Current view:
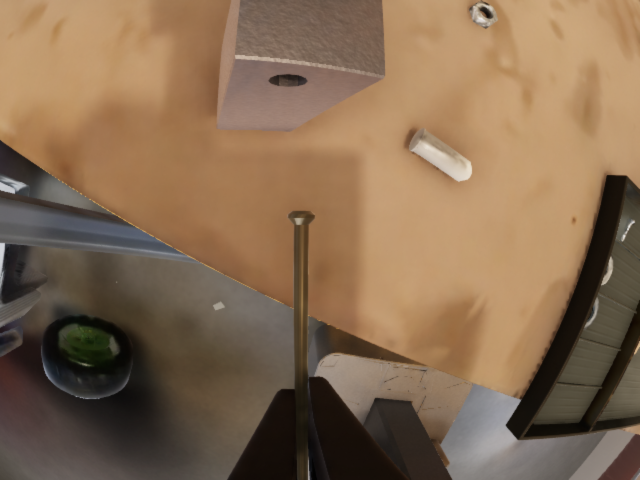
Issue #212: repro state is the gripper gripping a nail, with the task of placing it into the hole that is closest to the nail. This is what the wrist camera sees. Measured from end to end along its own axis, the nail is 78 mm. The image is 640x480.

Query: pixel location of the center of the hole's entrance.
[288, 80]
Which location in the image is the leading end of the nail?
[301, 211]
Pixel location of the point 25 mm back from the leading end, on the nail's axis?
[300, 350]
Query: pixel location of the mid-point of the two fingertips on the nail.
[301, 404]
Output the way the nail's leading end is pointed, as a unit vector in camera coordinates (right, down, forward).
[0.01, -1.00, -0.05]
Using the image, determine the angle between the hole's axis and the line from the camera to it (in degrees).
71
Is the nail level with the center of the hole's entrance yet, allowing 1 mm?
No
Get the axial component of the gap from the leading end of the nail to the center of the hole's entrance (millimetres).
24
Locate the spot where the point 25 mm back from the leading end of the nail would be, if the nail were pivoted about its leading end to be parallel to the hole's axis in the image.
[301, 344]
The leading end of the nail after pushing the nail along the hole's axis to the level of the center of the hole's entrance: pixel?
[303, 74]
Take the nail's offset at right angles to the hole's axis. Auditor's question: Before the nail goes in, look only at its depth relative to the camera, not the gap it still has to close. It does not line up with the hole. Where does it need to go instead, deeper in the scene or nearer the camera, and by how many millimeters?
Deeper in the scene, 4 mm
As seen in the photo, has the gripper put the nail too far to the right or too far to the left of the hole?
It has put it too far to the right.
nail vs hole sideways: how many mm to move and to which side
3 mm, left
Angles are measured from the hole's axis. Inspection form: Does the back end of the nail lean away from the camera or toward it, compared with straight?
The back end leans 6° toward the camera.
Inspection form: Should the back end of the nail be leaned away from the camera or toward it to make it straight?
The back end should be leaned 6° away from the camera.
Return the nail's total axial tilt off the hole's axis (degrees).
6
